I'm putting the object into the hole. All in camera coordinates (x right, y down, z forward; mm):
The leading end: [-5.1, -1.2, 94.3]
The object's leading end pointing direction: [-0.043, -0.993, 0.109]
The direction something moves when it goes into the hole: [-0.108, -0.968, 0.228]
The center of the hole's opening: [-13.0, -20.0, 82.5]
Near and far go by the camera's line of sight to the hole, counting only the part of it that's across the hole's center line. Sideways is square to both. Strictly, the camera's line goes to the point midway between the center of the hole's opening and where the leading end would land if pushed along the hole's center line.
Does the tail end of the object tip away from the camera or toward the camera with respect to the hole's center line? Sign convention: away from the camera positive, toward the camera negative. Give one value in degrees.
7
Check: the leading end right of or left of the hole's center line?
right
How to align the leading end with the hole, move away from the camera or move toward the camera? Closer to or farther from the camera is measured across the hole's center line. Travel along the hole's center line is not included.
toward
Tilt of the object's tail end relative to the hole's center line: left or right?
left
